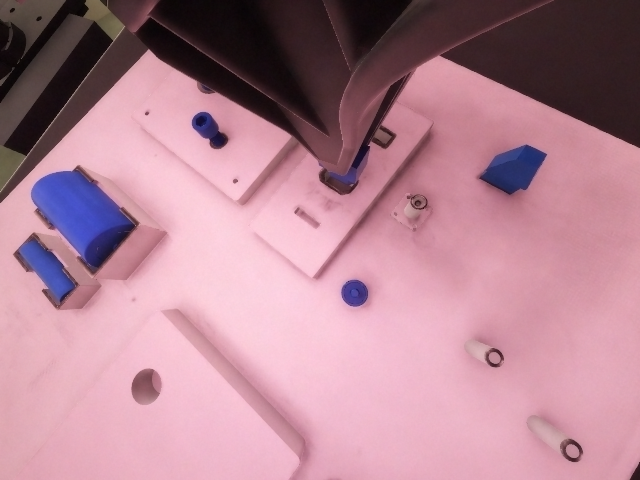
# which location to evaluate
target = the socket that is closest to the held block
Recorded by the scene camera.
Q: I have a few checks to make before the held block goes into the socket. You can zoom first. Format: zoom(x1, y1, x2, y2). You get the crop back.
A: zoom(300, 130, 400, 230)
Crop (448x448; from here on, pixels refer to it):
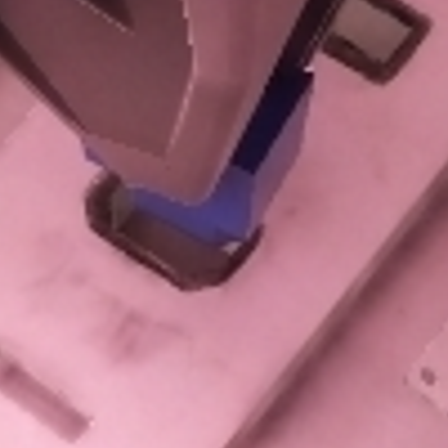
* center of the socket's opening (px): (169, 222)
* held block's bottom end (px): (191, 198)
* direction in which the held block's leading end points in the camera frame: [0.10, 0.17, 0.98]
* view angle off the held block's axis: 25°
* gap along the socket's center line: 0.0085 m
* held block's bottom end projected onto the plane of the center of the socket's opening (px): (193, 229)
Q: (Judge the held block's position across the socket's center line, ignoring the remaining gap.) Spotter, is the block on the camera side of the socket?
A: Yes
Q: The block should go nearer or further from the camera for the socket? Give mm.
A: Further, 1.4 mm.
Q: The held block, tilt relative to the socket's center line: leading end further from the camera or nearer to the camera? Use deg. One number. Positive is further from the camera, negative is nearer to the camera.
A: 2
